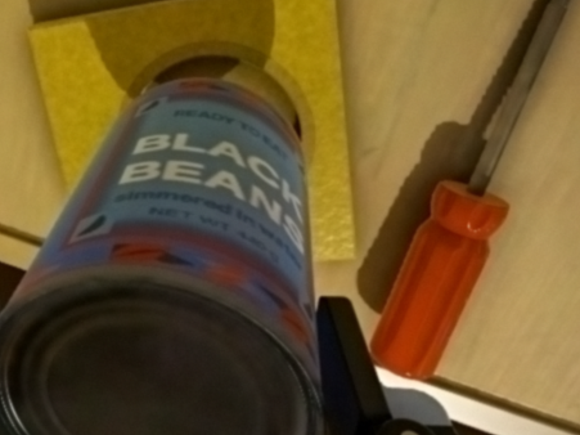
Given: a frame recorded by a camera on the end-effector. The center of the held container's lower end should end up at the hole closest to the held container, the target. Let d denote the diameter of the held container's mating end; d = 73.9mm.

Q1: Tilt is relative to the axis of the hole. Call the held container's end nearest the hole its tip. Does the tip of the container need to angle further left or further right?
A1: Further right

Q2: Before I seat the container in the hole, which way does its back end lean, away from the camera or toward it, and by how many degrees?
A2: Away from the camera, by 5 degrees.

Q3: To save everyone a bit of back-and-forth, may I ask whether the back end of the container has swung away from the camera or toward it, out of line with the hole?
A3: Away

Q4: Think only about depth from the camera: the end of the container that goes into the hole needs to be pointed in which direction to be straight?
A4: Away from the camera

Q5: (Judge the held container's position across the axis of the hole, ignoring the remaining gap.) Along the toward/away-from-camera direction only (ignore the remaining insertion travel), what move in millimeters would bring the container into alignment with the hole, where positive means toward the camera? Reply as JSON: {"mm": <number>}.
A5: {"mm": -4.3}

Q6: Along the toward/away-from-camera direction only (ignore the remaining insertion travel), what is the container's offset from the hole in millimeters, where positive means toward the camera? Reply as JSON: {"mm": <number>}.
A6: {"mm": 4.3}
